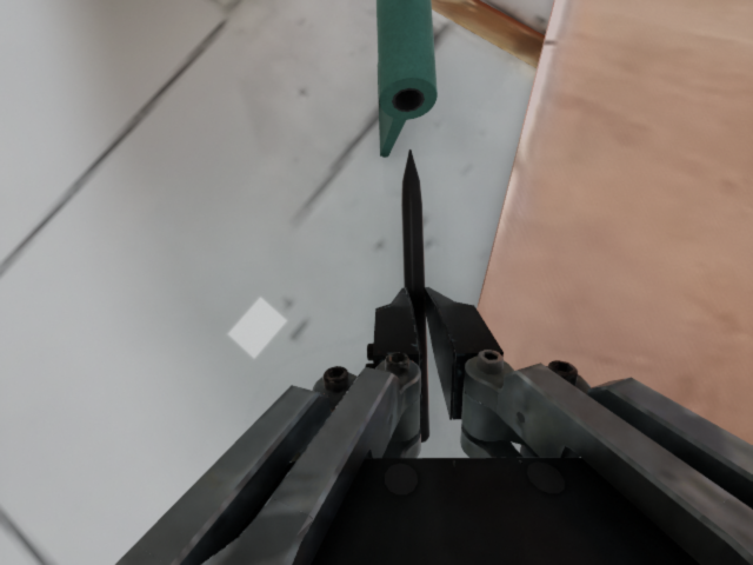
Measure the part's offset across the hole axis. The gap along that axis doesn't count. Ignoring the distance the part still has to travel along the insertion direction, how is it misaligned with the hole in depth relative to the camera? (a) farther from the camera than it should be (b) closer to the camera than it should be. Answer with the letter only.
a

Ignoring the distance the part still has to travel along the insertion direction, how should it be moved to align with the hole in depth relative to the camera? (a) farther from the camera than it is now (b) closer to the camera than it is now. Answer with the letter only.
b

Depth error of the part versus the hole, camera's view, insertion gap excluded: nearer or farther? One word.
farther

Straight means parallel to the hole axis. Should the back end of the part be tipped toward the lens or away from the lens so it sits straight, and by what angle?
Toward the lens, 9°
